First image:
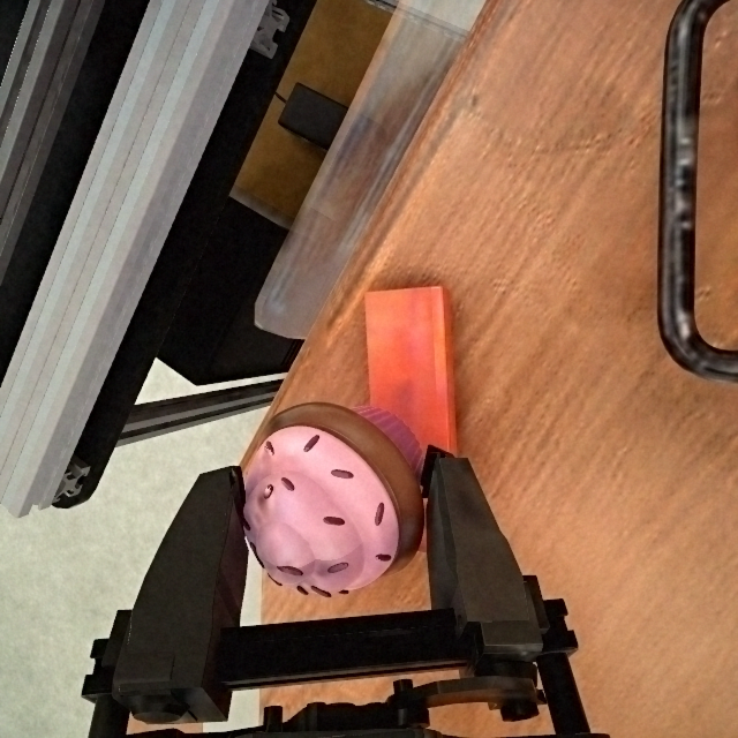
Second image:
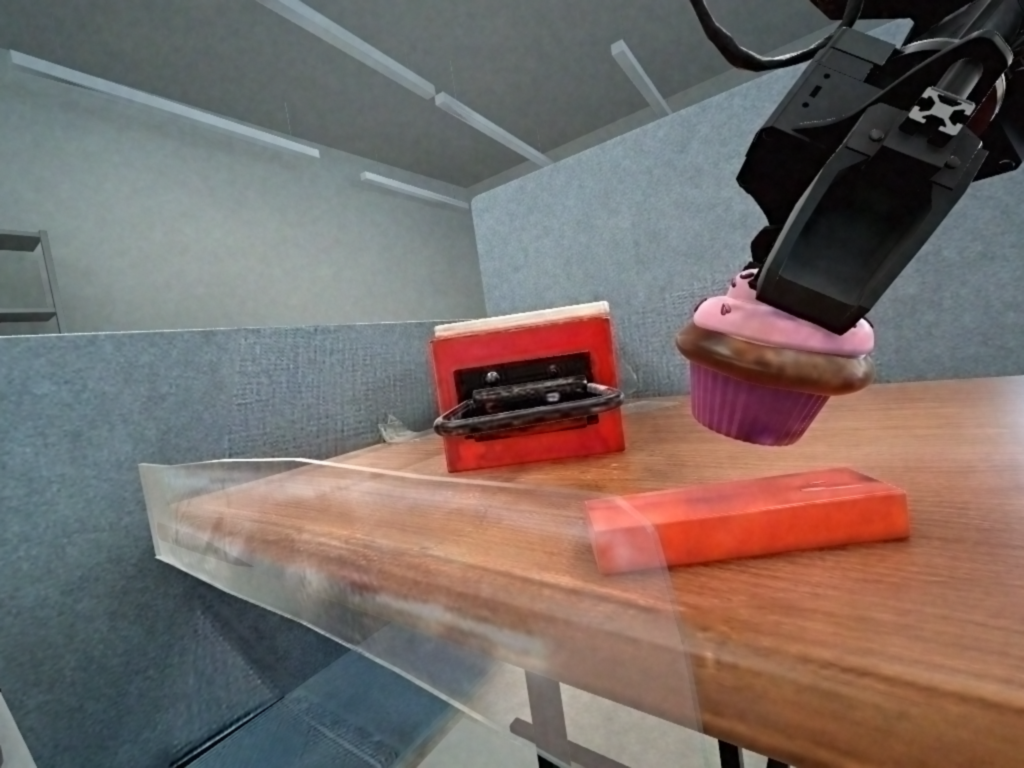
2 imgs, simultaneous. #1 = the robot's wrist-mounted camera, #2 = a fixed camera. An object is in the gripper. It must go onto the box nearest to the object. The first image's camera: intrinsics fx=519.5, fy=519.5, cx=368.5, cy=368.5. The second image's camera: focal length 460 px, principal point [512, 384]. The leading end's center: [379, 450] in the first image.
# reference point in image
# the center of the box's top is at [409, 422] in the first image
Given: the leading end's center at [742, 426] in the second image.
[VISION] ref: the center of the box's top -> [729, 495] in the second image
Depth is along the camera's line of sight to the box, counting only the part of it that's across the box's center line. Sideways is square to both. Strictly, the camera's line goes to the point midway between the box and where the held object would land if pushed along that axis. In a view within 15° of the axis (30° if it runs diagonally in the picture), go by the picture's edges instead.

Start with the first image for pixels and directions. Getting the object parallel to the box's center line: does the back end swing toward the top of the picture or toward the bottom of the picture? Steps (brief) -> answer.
Leading end at [379, 450]
50 mm back along its center line: [274, 549]
If it were straight, that would be at [313, 500]
The difference has a component of 59.1 px toward the bottom of the picture
At about 4.43 px/mm, that's 59.1 / 4.43 = 13.3 mm
Its back end leans asin(13.3 / 50) = 15° that way, so its leading end points toward the top of the picture
Answer: up
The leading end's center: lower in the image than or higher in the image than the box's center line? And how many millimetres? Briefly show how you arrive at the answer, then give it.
Leading end at [379, 450], box at [409, 422]
Gap along the axis ≈ 22.8 mm
Pushed straight on, it lands at [398, 436]
Its miss has a component of 14.9 px toward the bottom of the picture
Scale that way ≈ 2.86 px/mm
Offset = 14.9 / 2.86 = 5.2 mm
Answer: lower, 5.2 mm
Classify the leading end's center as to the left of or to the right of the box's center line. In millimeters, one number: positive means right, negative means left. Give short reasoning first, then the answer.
Leading end at [379, 450], box at [409, 422]
Gap along the axis ≈ 22.8 mm
Pushed straight on, it lands at [398, 436]
Its miss has a component of 10.8 px left
Scale that way ≈ 2.82 px/mm
Offset = 10.8 / 2.82 = 3.8 mm
Answer: -3.8
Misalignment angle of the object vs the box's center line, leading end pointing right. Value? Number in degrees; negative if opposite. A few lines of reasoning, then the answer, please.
Leading end at [379, 450]
50 mm back along its center line: [274, 549]
If it were straight, that would be at [313, 500]
The difference has a component of 46.0 px left
At about 4.15 px/mm, that's 46.0 / 4.15 = 11.1 mm
Its back end leans asin(11.1 / 50) = 13° that way, so its leading end points right
Answer: 13
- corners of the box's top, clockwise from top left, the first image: [363, 291], [443, 284], [456, 555], [377, 550]
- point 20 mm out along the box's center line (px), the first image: [394, 432]
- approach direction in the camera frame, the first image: [0.30, -0.06, 0.95]
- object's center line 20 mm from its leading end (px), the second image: [759, 365]
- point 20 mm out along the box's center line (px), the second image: [721, 435]
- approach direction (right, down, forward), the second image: [0.14, 0.99, 0.07]
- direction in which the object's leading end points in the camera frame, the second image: [-0.11, 0.95, 0.31]
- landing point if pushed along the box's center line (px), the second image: [750, 497]
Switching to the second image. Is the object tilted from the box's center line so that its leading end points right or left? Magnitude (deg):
left, 19°
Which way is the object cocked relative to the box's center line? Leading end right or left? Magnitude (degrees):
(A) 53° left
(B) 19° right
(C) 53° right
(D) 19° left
D
